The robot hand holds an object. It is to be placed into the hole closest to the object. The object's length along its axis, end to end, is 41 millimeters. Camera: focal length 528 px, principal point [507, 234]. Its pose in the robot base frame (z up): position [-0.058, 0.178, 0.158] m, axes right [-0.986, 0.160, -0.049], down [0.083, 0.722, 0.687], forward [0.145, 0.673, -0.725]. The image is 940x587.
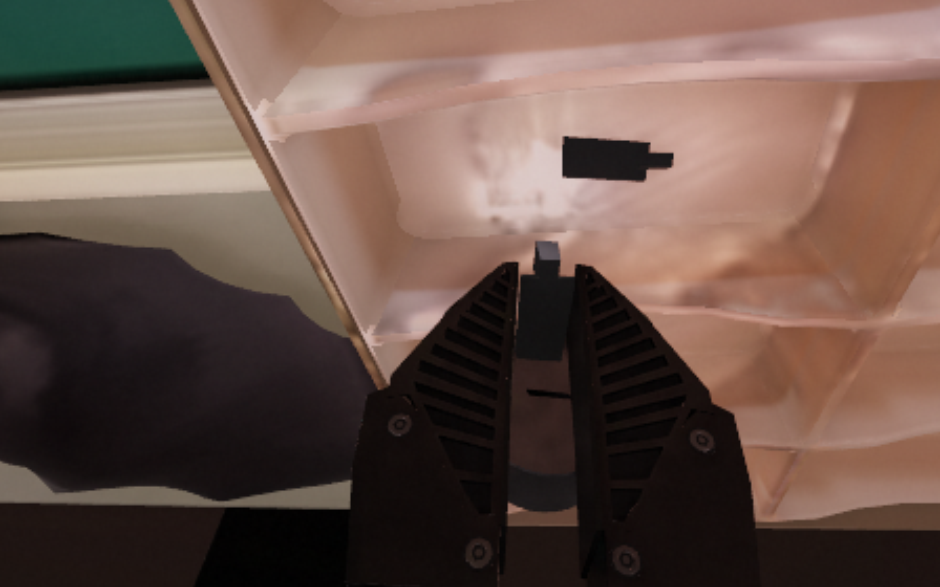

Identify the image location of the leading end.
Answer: [537, 361]
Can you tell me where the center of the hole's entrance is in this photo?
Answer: [548, 394]
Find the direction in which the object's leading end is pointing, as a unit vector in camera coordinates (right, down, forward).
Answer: [-0.05, 0.84, 0.53]
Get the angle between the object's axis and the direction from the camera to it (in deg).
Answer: 45
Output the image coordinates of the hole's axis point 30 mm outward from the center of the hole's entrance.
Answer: [558, 341]
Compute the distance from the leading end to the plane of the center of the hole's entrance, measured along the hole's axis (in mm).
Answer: 24.4
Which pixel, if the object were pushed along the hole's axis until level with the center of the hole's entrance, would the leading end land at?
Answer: [532, 402]
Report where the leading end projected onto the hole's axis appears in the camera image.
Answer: [556, 352]
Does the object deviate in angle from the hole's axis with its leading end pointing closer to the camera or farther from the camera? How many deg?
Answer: 11° closer
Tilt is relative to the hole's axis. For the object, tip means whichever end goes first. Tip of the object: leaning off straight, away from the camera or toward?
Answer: Toward
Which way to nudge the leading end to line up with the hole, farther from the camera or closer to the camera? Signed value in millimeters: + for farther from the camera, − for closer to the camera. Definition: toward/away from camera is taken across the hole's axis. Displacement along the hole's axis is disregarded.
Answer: 4.1
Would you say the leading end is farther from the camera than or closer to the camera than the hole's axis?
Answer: Closer
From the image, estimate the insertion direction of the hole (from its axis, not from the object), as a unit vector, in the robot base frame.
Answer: [0.20, 0.98, 0.00]
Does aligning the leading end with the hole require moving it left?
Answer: No
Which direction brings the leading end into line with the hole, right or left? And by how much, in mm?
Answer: 5.0 mm right
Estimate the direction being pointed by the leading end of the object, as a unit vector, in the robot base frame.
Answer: [0.19, 0.96, 0.20]
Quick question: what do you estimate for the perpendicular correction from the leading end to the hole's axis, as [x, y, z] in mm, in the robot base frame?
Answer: [-5.4, 1.1, -3.4]
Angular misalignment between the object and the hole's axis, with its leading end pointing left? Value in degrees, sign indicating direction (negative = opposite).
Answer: -1
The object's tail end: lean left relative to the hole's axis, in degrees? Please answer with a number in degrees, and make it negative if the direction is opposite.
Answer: 1
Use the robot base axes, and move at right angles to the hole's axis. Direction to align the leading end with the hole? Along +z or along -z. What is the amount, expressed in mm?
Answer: 3.4 mm -z
